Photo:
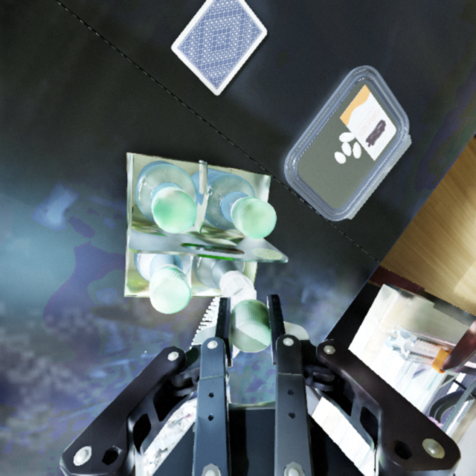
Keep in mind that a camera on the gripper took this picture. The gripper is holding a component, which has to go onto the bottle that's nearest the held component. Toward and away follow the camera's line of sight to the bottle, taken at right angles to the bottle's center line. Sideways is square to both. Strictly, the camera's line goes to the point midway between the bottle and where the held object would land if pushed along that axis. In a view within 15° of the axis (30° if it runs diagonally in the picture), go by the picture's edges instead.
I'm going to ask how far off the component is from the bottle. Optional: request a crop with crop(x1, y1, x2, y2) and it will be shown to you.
crop(200, 260, 300, 360)
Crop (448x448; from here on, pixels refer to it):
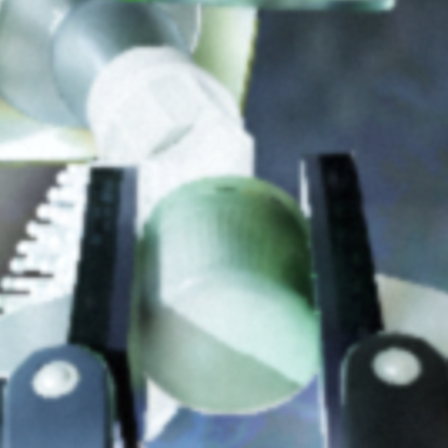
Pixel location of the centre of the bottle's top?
[194, 172]
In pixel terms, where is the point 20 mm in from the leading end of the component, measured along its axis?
[229, 349]
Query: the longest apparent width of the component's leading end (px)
174 px
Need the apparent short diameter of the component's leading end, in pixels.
135 px
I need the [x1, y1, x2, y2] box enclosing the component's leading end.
[140, 173, 314, 308]
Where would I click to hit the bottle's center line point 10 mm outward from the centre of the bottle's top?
[216, 205]
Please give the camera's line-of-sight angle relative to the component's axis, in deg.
41°
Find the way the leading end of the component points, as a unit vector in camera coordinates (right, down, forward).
[0.03, -0.44, 0.90]
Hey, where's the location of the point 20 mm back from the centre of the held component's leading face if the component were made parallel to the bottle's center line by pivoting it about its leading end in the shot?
[281, 326]
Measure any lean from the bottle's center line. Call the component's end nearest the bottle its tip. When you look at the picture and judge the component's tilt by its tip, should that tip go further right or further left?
The tip should go further left.
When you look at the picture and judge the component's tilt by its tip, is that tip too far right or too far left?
The tip is too far right.
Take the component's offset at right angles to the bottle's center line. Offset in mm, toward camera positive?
-2.1 mm
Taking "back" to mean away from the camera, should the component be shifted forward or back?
forward
